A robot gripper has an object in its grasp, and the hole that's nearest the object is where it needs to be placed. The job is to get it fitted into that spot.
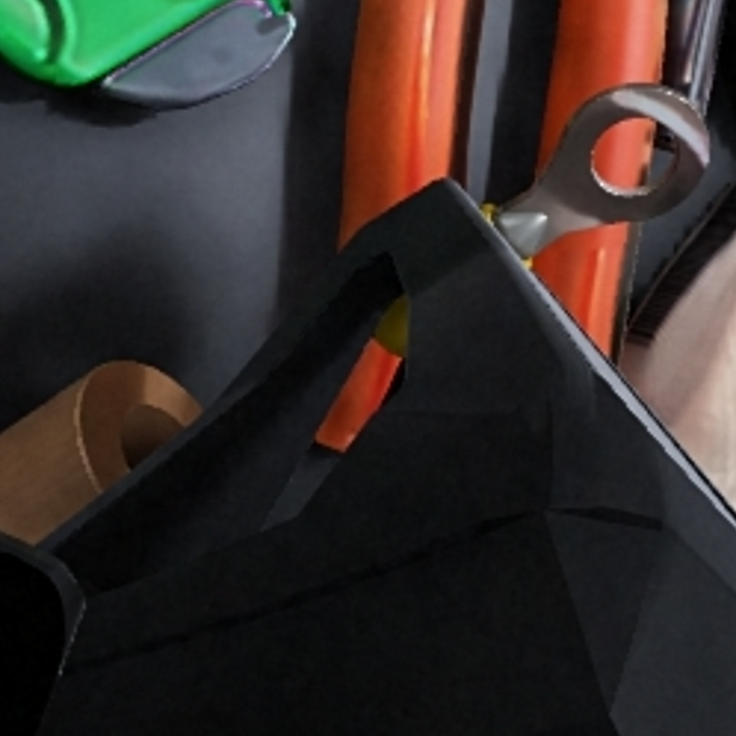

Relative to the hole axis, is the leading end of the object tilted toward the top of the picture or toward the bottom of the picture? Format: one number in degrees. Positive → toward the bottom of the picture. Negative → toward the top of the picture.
-1.0
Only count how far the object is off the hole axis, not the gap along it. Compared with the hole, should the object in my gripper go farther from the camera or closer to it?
It should go closer to the camera.
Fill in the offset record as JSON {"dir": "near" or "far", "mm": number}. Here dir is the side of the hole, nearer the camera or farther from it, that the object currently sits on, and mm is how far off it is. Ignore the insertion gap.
{"dir": "far", "mm": 10}
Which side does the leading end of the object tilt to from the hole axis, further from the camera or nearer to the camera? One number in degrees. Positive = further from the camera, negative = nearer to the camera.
5.3
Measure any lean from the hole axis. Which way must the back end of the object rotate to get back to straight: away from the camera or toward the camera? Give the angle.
Away from the camera, 5.3°
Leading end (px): (383, 315)
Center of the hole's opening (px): (165, 458)
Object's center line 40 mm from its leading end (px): (662, 135)
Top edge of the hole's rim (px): (133, 406)
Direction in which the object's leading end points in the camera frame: [-0.75, 0.55, 0.37]
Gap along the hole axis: 32 mm
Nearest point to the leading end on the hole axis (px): (361, 338)
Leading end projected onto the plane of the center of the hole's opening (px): (198, 430)
